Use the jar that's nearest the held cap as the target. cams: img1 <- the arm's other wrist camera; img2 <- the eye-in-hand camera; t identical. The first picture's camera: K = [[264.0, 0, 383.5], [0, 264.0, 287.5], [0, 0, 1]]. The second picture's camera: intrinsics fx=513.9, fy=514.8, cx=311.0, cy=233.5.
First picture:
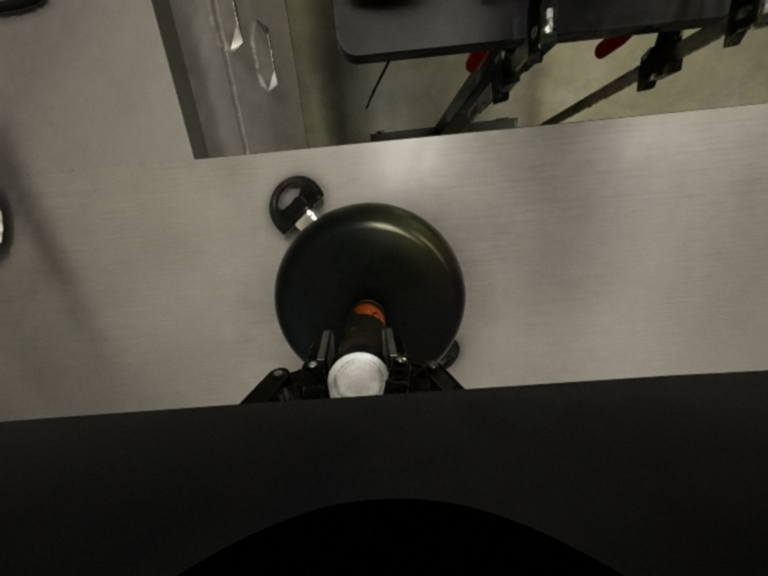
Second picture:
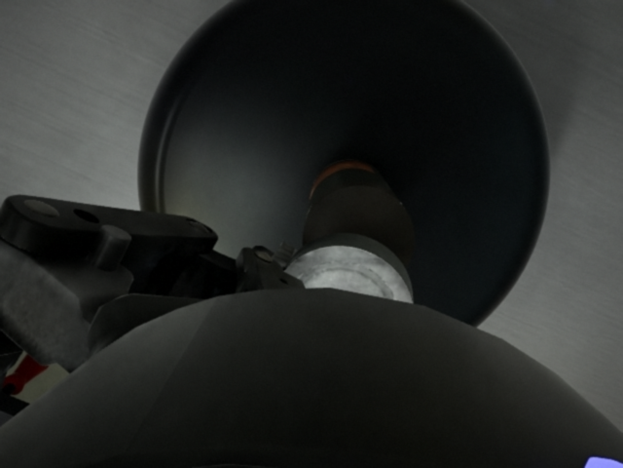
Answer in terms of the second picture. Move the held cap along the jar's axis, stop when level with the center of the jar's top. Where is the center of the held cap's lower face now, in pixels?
(343, 264)
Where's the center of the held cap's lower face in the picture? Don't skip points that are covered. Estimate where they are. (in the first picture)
(358, 371)
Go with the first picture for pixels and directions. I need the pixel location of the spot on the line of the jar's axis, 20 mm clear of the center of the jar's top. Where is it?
(360, 373)
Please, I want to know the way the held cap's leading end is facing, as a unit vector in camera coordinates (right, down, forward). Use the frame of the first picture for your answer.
[-0.09, -0.21, 0.97]
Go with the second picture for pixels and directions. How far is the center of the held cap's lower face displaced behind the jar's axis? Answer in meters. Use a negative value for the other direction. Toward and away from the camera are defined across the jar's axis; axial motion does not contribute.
0.008
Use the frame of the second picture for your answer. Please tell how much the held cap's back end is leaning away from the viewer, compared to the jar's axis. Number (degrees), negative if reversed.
1
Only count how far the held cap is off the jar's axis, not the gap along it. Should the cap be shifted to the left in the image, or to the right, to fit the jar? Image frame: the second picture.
It should be shifted to the right.
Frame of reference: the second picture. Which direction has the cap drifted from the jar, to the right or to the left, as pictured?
It has drifted to the left.
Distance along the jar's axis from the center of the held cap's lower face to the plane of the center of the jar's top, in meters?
0.032 m
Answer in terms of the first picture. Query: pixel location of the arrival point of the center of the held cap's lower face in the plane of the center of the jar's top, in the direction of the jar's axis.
(361, 347)
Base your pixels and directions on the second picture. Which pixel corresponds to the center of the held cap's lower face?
(344, 297)
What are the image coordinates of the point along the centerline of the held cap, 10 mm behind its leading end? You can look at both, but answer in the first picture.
(358, 379)
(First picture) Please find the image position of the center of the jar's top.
(361, 359)
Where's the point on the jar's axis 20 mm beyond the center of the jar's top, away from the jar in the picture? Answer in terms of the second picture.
(361, 258)
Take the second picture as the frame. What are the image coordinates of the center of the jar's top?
(358, 241)
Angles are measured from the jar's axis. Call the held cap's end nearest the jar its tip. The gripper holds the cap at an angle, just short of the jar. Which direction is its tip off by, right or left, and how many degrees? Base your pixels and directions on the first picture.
Left, 4 degrees
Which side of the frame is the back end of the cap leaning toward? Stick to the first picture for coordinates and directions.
Right
